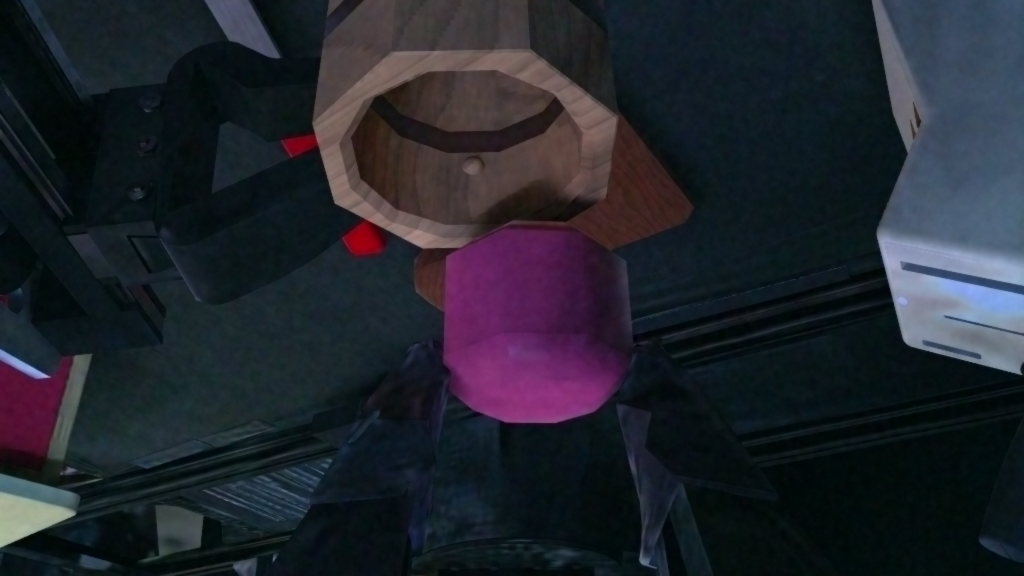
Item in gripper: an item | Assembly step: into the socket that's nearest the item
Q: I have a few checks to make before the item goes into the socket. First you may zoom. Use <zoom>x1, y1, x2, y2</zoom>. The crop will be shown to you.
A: <zoom>330, 0, 870, 540</zoom>
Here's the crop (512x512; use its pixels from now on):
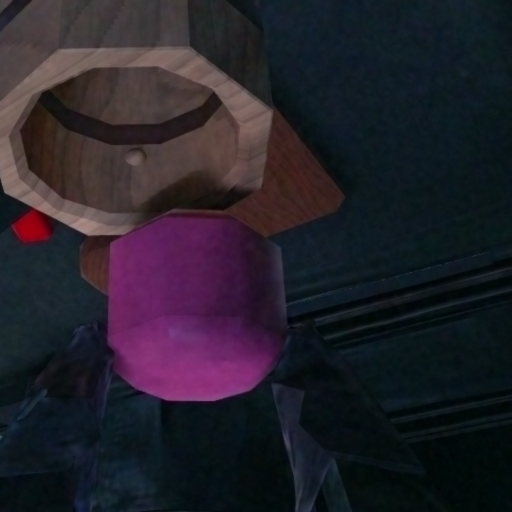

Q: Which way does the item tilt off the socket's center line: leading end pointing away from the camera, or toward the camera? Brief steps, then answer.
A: Leading end at (192, 238)
20 mm back along its center line: (195, 350)
If it were straight, that would be at (196, 345)
The difference has a component of 4.8 px away from the camera
At about 3.02 px/mm, that's 4.8 / 3.02 = 1.6 mm
Its rear end leans asin(1.6 / 20) = 5° that way, so its leading end points toward the camera
Answer: Toward

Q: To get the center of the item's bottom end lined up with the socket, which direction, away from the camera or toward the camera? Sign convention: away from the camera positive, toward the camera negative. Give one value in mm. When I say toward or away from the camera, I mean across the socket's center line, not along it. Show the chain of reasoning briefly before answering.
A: Leading end at (192, 238), socket at (131, 153)
Gap along the axis ≈ 5.2 mm
Pushed straight in, it lands at (191, 213)
Its miss has a component of 61.2 px away from the camera
Scale that way ≈ 3.91 px/mm
Offset = 61.2 / 3.91 = 15.7 mm
Answer: -15.7

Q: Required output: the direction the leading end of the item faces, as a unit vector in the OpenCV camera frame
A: [-0.01, -0.88, 0.47]
